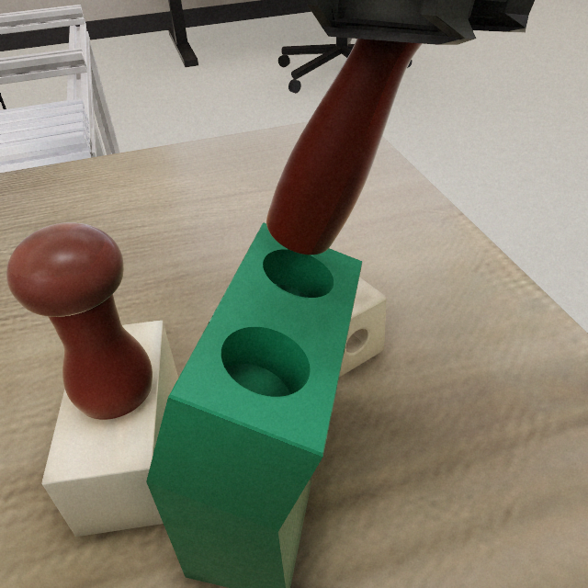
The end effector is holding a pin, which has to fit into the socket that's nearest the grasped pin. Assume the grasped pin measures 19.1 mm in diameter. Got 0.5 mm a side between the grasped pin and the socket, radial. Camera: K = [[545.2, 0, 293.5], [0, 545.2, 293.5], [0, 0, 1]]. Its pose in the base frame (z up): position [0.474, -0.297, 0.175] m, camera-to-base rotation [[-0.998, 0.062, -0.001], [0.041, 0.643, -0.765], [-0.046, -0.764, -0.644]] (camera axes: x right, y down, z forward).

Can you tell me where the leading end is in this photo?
(298, 231)
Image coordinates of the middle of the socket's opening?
(298, 272)
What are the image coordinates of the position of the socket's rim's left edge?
(264, 258)
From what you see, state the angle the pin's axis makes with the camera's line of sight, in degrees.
53.0°
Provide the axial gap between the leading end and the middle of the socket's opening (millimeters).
12 mm
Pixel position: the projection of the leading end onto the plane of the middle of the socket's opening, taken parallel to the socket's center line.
(285, 266)
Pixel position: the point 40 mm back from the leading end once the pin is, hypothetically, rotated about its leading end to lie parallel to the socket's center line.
(356, 79)
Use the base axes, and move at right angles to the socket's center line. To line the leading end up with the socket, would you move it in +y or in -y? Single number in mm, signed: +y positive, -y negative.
+1
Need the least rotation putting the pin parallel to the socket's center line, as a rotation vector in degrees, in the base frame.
[6, 2, 2]
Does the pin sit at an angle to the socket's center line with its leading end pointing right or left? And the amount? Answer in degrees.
Left, 3.5°
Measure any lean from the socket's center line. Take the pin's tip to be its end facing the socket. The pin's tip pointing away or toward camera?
away
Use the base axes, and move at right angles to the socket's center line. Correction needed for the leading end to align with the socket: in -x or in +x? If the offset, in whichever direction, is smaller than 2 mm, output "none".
-x
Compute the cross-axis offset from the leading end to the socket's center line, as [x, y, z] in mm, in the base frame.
[-3.5, 1.4, -1.3]
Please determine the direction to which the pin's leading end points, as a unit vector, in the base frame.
[0.37, -0.12, -0.92]
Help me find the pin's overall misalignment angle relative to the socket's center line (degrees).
7.1°
